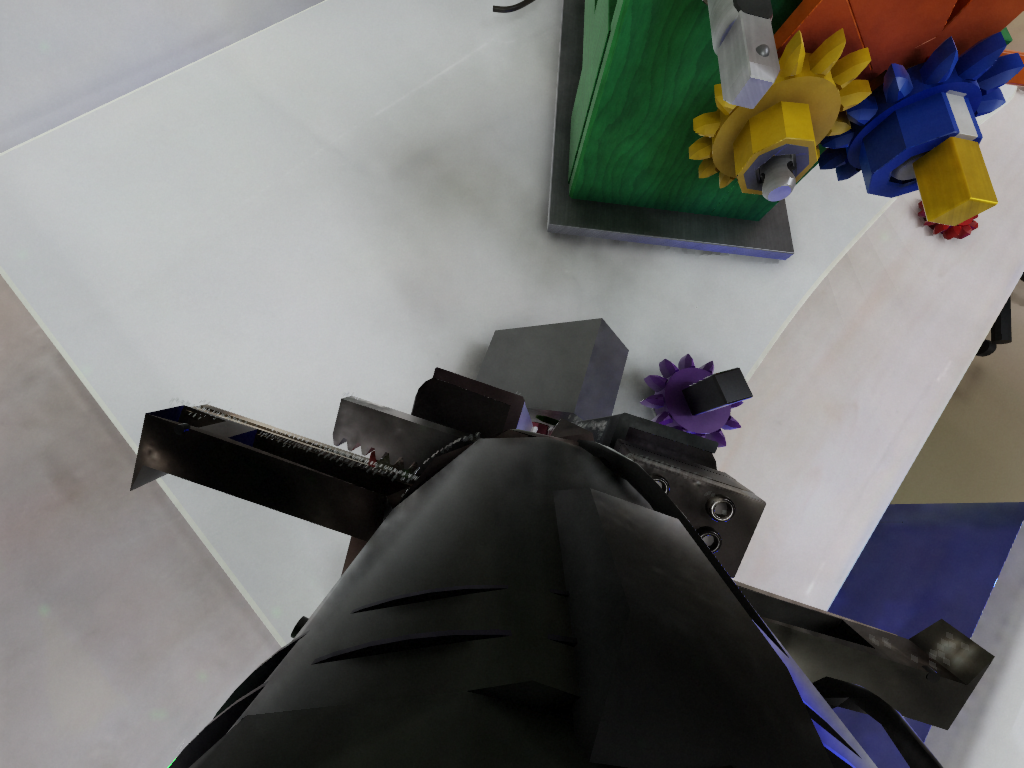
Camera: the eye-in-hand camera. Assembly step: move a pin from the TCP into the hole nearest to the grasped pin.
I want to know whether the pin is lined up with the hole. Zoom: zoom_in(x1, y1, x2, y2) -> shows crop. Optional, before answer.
zoom_in(490, 380, 590, 480)
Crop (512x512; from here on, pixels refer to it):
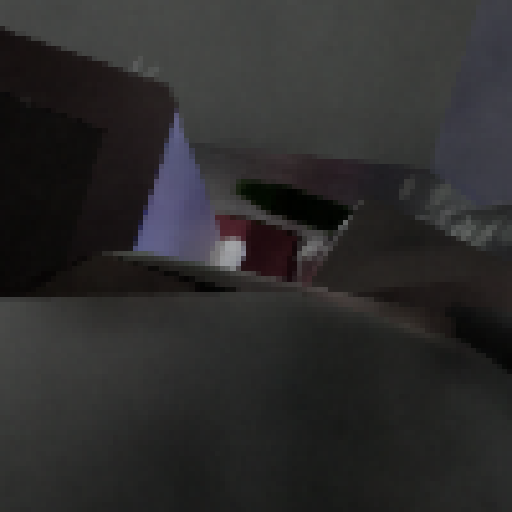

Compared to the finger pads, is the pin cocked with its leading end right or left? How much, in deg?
Can't tell exactly from this view: somewhere between 20° left and 11° right. A closer look or another angle would help.

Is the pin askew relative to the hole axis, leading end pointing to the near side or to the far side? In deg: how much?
Near side, 3°

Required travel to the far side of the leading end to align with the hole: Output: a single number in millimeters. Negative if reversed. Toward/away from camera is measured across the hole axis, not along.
-5.9

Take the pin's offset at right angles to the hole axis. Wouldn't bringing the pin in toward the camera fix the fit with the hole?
Yes

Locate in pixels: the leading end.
(266, 232)

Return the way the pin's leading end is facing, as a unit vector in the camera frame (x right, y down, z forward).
[0.31, -0.92, 0.24]

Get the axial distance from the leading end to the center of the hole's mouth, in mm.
1.7 mm

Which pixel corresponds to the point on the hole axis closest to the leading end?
(300, 228)

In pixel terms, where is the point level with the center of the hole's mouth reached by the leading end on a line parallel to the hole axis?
(272, 214)

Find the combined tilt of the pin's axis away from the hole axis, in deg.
3°
